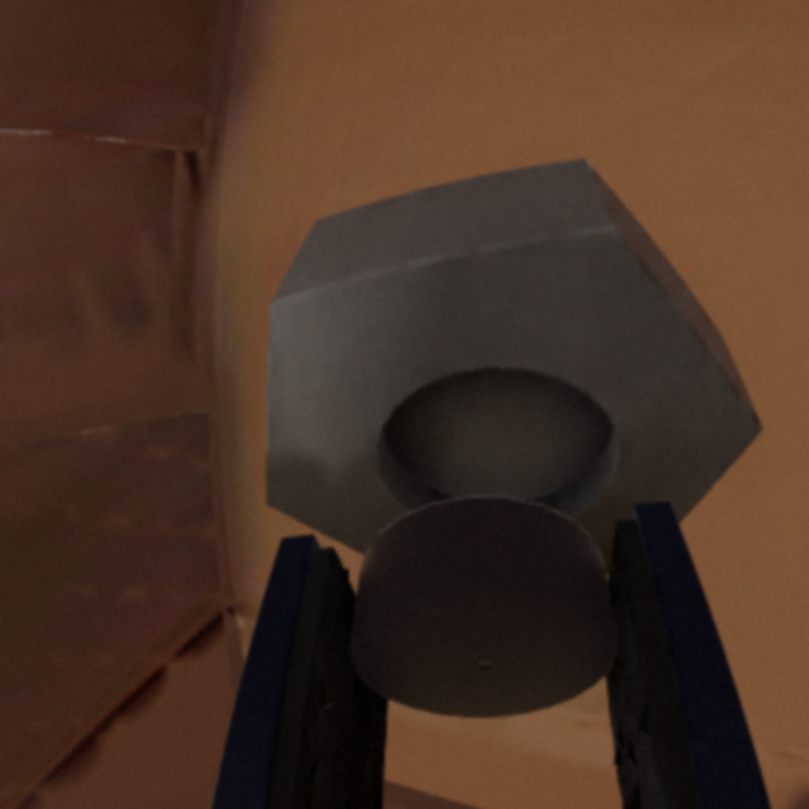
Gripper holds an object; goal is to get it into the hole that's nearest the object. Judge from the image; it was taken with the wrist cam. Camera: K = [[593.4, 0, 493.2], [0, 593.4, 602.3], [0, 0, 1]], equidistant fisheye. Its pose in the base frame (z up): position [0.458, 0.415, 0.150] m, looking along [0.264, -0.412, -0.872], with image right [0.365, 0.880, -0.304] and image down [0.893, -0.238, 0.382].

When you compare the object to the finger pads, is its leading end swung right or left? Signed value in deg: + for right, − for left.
0

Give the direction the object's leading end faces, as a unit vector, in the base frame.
[-0.59, -0.07, -0.80]

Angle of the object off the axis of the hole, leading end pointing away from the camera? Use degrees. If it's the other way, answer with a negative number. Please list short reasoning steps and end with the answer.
Leading end at (482, 581)
10 mm back along its center line: (484, 657)
If it were straight, that would be at (481, 661)
The difference has a component of 3.5 px toward the camera
At about 3.92 px/mm, that's 3.5 / 3.92 = 0.9 mm
Its tail end leans asin(0.9 / 10) = 5° that way, so its leading end points away from the camera
=> 5

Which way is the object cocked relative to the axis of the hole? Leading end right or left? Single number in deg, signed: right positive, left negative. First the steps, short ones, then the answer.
Leading end at (482, 581)
10 mm back along its center line: (484, 657)
If it were straight, that would be at (481, 661)
The difference has a component of 2.7 px right
At about 9.49 px/mm, that's 2.7 / 9.49 = 0.3 mm
Its tail end leans asin(0.3 / 10) = 2° that way, so its leading end points left
=> -2

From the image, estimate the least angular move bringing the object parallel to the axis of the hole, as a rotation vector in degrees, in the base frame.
[3, 4, -2]

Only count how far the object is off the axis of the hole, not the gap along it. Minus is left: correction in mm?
1.9 mm

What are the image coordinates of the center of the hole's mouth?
(498, 463)

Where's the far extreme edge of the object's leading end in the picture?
(484, 644)

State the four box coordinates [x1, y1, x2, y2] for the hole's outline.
[375, 367, 620, 535]

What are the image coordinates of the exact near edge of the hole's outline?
(499, 366)

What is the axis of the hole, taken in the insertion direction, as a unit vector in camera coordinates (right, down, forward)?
[0.00, -0.87, 0.50]

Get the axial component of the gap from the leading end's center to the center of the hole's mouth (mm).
18.5

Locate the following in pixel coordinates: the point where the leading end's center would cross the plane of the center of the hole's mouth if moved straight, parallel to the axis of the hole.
(483, 462)

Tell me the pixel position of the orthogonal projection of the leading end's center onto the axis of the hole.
(499, 582)
